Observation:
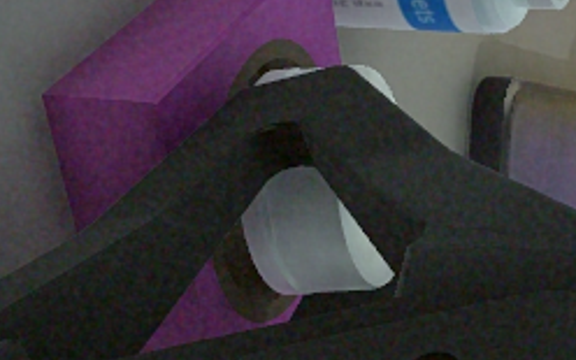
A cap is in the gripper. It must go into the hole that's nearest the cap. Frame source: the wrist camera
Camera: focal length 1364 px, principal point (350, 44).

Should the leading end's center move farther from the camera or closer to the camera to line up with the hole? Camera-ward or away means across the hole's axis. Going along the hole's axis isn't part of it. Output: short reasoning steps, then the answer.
Leading end at (284, 181), hole at (276, 179)
Gap along the axis ≈ 2.2 mm
Pushed straight in, it lands at (268, 179)
Its miss has a component of 7.5 px closer to the camera
Scale that way ≈ 3.51 px/mm
Offset = 7.5 / 3.51 = 2.1 mm
Final answer: Farther

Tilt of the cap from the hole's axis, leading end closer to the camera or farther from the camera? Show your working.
Leading end at (284, 181)
10 mm back along its center line: (360, 176)
If it were straight, that would be at (359, 188)
The difference has a component of 1.0 px farther from the camera
At about 3.14 px/mm, that's 1.0 / 3.14 = 0.3 mm
Its rear end leans asin(0.3 / 10) = 2° that way, so its leading end points closer to the camera
Final answer: Closer

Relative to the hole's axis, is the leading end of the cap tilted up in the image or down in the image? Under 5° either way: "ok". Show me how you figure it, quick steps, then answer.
Leading end at (284, 181)
10 mm back along its center line: (360, 176)
If it were straight, that would be at (359, 188)
The difference has a component of 11.5 px up in the image
At about 8.34 px/mm, that's 11.5 / 8.34 = 1.4 mm
Its rear end leans asin(1.4 / 10) = 8° that way, so its leading end points down in the image
Final answer: Down
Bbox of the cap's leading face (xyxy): [236, 71, 326, 294]
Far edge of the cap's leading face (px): (326, 185)
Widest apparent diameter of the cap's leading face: 224 px
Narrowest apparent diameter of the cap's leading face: 88 px
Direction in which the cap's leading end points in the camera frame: [-0.94, 0.09, 0.34]
